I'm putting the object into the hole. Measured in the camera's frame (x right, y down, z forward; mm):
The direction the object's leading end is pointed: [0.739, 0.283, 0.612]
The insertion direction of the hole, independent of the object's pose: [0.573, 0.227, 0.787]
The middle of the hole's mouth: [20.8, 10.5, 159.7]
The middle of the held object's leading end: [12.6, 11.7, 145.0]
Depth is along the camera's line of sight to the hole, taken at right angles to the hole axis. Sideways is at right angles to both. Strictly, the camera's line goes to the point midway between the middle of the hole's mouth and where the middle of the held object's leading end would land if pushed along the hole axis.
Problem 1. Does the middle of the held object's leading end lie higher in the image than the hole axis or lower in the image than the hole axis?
Lower

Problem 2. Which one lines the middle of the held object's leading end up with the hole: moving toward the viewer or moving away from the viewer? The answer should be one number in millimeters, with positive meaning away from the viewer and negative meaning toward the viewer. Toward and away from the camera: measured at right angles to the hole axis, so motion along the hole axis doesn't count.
3

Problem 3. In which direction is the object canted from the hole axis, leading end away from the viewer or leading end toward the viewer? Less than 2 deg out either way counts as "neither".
Toward
